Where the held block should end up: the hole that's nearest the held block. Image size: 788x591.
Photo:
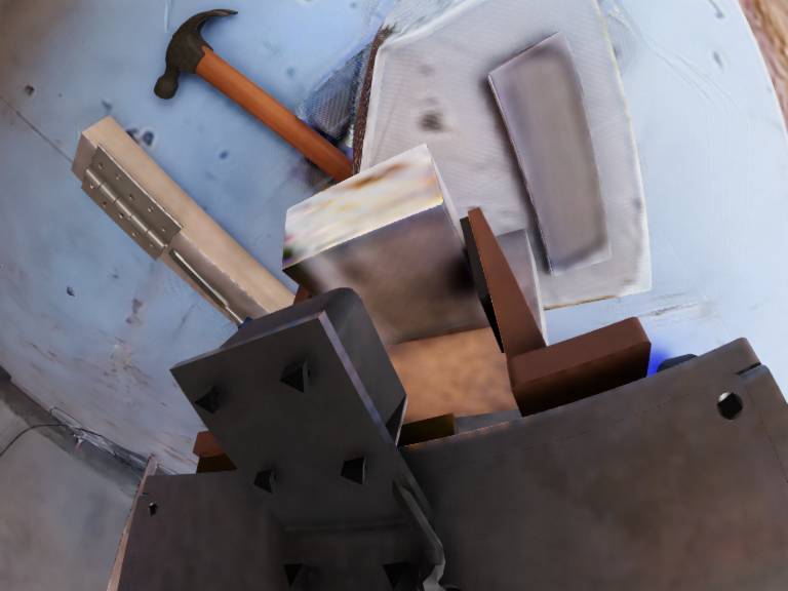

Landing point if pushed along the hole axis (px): (433, 315)
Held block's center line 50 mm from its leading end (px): (377, 237)
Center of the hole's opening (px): (437, 310)

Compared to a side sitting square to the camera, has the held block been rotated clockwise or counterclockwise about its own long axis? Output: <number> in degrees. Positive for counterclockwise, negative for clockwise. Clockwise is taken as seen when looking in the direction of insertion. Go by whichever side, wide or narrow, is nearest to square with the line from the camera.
-22

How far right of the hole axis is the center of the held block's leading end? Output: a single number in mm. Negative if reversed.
-3
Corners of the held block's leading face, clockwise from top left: (373, 299), (477, 264), (493, 318), (379, 353)
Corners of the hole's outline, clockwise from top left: (387, 298), (498, 271), (501, 324), (375, 349)
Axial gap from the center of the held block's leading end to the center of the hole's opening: 5 mm

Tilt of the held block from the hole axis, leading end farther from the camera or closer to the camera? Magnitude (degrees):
Farther, 18 degrees

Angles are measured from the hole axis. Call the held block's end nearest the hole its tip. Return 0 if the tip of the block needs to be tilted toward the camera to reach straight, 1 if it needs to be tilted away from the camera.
0

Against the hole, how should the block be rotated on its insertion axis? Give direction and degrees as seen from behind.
Clockwise 9°

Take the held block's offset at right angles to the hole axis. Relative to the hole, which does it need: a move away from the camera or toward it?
away
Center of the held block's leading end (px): (429, 308)
